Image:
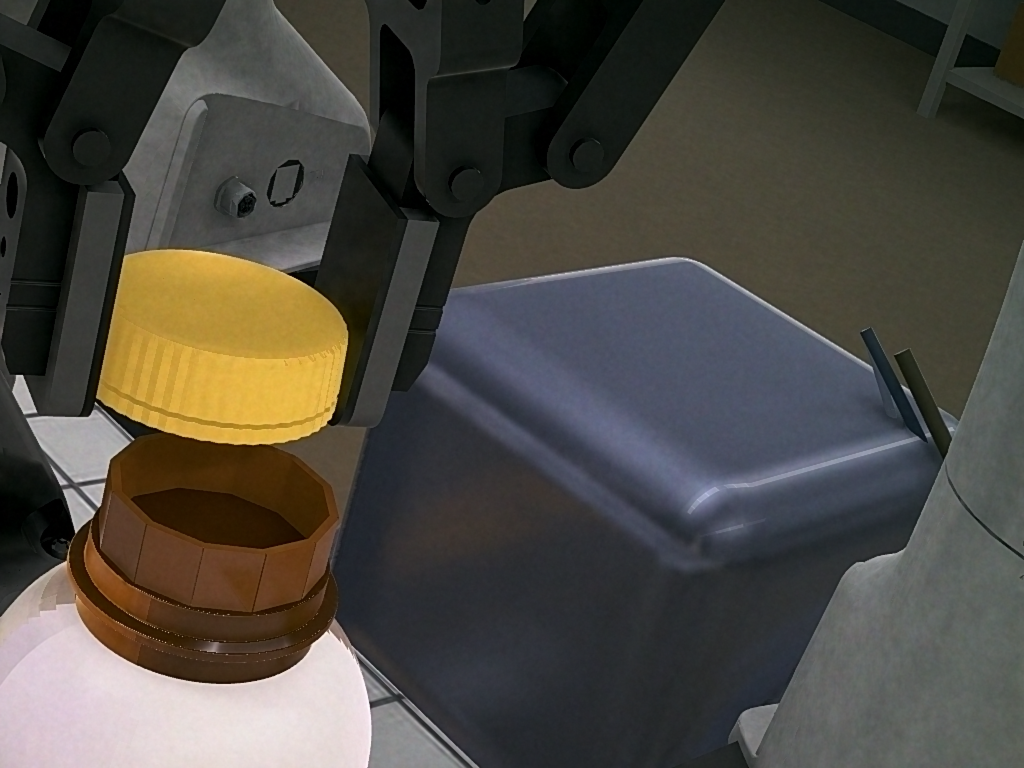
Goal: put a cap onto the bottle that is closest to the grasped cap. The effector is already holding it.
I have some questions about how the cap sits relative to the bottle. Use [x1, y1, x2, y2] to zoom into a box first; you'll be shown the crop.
[0, 170, 430, 600]
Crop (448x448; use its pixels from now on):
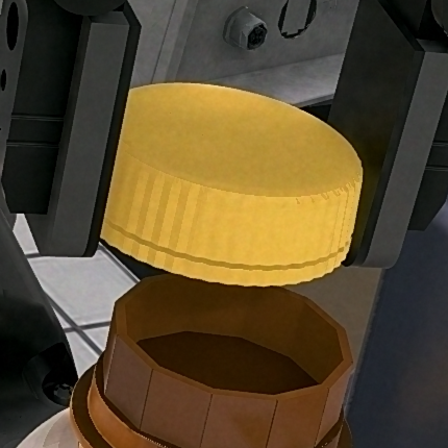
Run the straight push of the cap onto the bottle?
No. Swing the cap's top 2.3° nearer to the camera, pivoting on its bottom. Move the cap 0.64 cm to the right and 1.46 cm nearer to the camera. Then guide it straight on.
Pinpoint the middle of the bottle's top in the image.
(234, 331)
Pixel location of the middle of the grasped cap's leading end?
(213, 220)
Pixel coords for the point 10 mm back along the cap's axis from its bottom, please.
(227, 158)
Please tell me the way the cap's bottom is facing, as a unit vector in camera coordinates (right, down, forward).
[-0.25, 0.89, 0.39]
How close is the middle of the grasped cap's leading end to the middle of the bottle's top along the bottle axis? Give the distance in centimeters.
0.88 cm
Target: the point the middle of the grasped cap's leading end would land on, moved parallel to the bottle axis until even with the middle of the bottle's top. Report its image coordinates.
(201, 273)
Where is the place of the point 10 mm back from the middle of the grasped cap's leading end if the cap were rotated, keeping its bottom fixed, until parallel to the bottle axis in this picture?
(227, 159)
